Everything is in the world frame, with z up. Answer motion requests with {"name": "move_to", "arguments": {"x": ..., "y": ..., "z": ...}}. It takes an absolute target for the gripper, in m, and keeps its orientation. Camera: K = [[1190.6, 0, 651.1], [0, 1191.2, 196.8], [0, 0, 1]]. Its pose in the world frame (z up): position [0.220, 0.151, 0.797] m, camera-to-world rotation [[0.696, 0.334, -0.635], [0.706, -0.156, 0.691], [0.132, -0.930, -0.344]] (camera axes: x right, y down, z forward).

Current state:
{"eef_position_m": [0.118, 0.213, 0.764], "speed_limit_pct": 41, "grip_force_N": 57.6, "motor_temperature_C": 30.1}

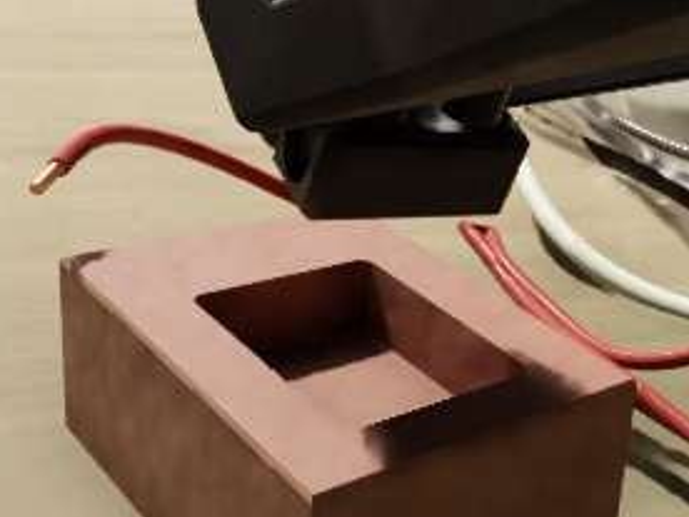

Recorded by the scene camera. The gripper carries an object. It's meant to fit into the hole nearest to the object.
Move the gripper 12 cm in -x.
{"name": "move_to", "arguments": {"x": -0.002, "y": 0.213, "z": 0.764}}
